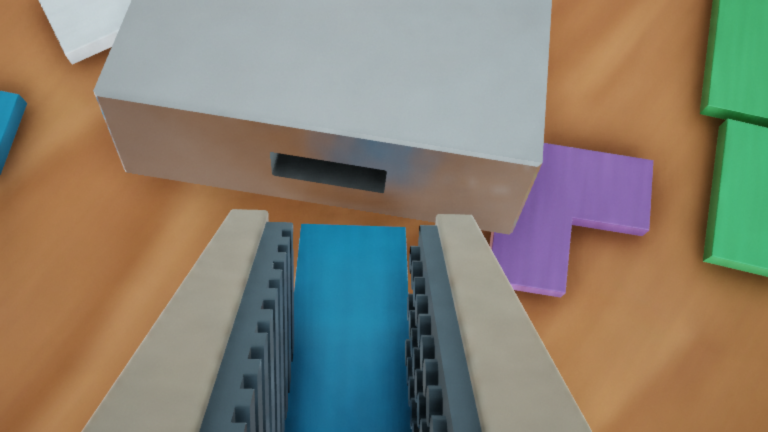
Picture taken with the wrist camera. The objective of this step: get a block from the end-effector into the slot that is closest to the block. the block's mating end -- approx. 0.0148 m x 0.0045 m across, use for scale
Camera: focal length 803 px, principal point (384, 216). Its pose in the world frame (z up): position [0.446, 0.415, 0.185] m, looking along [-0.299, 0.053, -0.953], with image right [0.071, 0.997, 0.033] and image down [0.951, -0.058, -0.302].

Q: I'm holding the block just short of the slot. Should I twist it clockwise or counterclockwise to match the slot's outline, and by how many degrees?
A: Clockwise, 2 degrees.
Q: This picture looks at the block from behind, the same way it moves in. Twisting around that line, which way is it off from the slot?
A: Counterclockwise.
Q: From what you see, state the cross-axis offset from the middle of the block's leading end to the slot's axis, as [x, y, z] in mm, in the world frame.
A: [-2.3, -4.3, 5.9]
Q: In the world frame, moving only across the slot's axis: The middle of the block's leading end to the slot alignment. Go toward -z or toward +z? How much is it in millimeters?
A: +z, 5.9 mm
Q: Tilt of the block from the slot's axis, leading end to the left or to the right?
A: left
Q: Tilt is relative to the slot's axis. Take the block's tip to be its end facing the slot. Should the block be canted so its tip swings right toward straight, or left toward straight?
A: Right
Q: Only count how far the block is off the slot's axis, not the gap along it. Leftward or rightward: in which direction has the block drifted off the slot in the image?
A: Rightward
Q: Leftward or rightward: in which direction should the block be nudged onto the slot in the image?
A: Leftward
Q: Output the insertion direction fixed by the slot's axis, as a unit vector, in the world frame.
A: [-0.95, 0.22, -0.21]
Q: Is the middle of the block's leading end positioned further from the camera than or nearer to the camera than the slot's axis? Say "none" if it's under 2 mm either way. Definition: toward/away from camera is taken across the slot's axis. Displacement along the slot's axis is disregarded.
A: further
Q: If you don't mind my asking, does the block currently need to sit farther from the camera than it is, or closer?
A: closer
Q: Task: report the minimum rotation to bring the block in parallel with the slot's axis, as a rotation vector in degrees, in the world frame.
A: [6, 18, -7]
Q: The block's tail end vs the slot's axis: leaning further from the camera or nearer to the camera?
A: nearer
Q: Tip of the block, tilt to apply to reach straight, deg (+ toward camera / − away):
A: 20°
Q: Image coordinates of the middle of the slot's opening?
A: (328, 173)
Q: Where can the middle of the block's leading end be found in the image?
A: (353, 236)
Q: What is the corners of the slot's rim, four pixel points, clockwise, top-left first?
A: (269, 151), (387, 170), (384, 193), (272, 175)
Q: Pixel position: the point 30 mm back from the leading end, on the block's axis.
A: (347, 413)
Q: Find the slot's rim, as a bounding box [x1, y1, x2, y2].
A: [269, 151, 387, 193]
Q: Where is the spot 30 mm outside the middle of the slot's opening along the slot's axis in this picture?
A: (283, 377)
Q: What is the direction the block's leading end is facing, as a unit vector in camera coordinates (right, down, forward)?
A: [-0.01, -0.66, 0.75]
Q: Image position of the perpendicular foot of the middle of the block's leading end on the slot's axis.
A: (320, 209)
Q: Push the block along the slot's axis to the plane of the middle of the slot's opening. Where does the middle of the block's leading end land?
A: (359, 200)
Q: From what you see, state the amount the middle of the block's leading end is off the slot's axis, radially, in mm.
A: 7.7 mm
